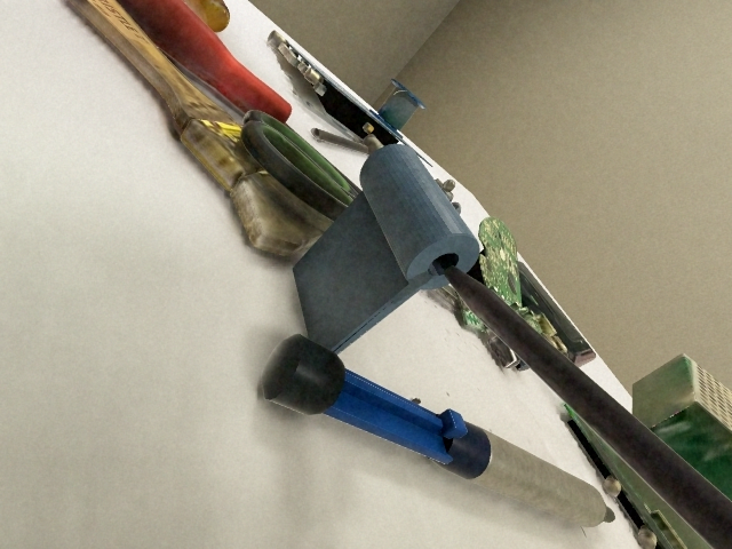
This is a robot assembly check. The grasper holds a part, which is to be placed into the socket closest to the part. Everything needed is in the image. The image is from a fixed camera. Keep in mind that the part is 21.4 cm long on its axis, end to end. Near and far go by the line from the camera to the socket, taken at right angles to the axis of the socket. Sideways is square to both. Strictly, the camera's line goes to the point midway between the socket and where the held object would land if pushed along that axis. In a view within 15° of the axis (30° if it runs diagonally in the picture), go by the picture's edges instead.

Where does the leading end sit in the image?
(449, 270)

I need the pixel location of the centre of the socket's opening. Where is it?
(443, 264)

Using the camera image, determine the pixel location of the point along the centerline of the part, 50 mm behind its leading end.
(646, 466)

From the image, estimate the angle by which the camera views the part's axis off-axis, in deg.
51°

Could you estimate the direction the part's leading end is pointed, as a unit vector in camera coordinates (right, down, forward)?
[-0.39, -0.57, 0.72]

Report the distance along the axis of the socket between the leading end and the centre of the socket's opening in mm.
2.3 mm

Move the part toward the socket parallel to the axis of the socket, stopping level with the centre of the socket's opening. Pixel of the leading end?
(445, 263)

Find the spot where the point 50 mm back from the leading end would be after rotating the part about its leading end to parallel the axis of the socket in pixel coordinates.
(586, 500)

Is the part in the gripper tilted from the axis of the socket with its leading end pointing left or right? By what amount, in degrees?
Left, 11°

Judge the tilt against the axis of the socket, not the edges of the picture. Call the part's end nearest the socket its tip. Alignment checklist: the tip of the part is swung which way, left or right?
left

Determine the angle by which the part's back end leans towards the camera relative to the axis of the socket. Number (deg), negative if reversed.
7

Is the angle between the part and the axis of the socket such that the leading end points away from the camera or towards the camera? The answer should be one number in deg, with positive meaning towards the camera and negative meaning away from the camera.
-7
